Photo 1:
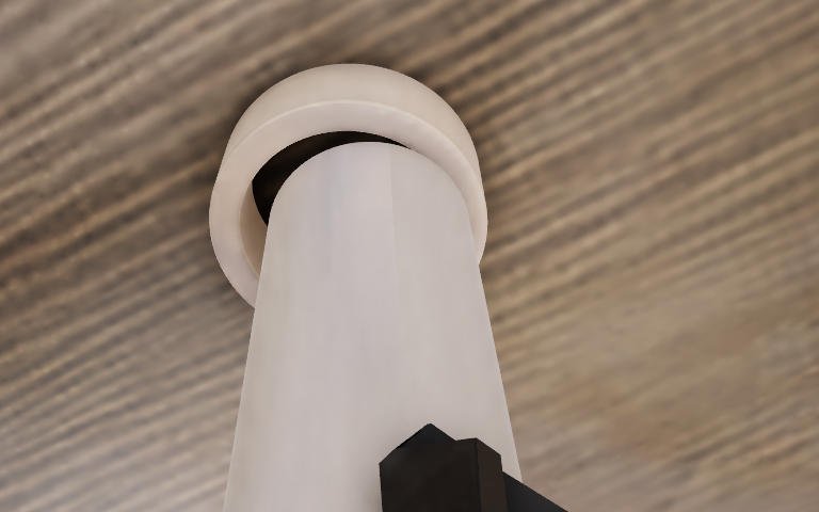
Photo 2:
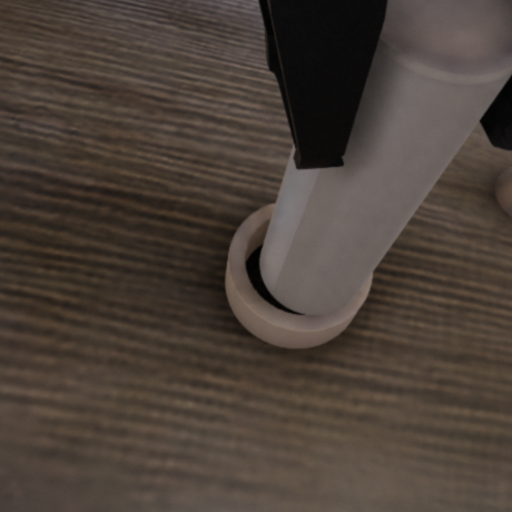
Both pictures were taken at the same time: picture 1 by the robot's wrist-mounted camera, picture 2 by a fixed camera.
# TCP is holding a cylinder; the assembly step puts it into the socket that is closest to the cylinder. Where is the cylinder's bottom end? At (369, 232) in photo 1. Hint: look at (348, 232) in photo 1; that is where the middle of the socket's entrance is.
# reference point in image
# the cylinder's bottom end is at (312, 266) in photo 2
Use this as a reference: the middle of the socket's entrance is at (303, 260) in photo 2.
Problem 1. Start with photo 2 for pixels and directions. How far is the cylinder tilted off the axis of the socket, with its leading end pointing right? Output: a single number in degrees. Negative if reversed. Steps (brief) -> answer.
Leading end at (312, 266)
50 mm back along its center line: (363, 159)
If it were straight, that would be at (357, 157)
The difference has a component of 6.5 px right
At about 4.89 px/mm, that's 6.5 / 4.89 = 1.3 mm
Its rear end leans asin(1.3 / 50) = 1° that way, so its leading end points left
Final answer: -1
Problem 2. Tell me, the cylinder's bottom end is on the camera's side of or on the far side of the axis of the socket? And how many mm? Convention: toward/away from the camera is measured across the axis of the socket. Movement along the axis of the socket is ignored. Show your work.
Photo 2: leading end at (312, 266), socket at (303, 260)
Photo 1: leading end at (369, 232), socket at (348, 232)
Let g be the gap along the axis, d the offset away from photo 2's camera, and s the offset to the right in photo 2
s ≈ 2.9 mm
In photo 2 it looks -0.5 mm out along the axis: 0.48 g + 0.88 d - 0.02 s = -0.5
In photo 1 it looks -0.1 mm out along the axis: 0.51 g - 0.79 d - 0.34 s = -0.1
Solving: g = 0.5 mm, d = -0.8 mm
Final answer: Camera's side, 0.8 mm
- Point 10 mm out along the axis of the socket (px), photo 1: (346, 268)
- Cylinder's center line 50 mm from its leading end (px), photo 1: (373, 475)
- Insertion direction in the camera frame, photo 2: [-0.24, 0.52, 0.82]
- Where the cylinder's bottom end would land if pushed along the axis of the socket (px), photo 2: (311, 266)
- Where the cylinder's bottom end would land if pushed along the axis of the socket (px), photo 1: (369, 230)
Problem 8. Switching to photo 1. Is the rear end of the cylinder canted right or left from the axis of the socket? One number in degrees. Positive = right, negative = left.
1
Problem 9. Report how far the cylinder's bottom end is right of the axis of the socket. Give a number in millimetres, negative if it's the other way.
3.0
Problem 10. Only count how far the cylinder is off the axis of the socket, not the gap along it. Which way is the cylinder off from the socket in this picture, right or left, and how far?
Right, 3.0 mm
